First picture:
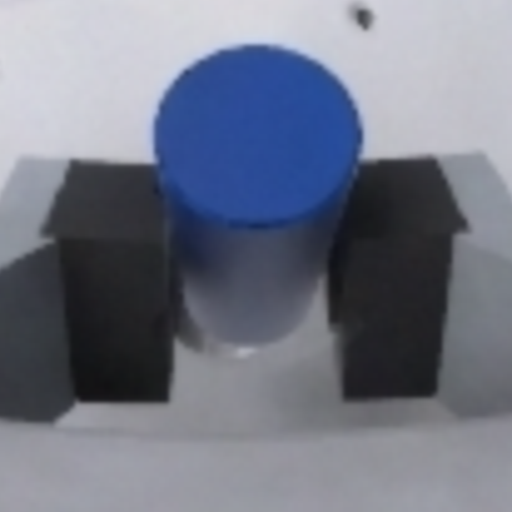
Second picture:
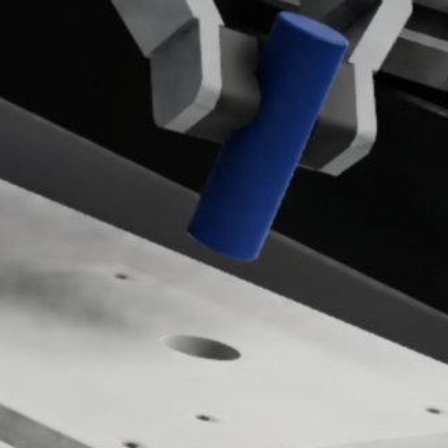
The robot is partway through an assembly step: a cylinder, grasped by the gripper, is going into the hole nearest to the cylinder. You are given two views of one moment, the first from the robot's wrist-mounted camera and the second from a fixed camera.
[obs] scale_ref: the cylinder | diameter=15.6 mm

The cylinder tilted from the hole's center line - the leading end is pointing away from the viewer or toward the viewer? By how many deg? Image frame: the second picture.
1.5° away
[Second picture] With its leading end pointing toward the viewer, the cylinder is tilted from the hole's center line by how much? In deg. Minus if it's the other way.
-1.5
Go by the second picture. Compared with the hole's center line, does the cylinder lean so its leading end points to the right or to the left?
left
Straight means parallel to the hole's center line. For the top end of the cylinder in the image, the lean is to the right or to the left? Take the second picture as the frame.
right
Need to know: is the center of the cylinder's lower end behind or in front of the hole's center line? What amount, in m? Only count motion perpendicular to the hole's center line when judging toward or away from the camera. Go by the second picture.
0.000 m
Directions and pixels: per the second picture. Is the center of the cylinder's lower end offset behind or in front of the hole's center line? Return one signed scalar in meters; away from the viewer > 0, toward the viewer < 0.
0.000
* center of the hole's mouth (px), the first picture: [222, 302]
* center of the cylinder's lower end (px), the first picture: [249, 287]
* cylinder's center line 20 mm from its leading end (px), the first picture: [251, 241]
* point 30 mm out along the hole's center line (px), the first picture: [261, 274]
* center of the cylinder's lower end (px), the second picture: [220, 244]
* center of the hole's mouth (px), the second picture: [200, 346]
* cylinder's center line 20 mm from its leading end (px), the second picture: [258, 156]
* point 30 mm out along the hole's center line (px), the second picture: [230, 207]
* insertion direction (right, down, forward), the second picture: [-0.20, 0.95, 0.22]
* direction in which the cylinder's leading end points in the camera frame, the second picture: [-0.38, 0.89, 0.24]
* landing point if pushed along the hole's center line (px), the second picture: [199, 346]
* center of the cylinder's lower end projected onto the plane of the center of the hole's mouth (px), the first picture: [222, 305]
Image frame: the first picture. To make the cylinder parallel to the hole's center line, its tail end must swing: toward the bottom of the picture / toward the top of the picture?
down
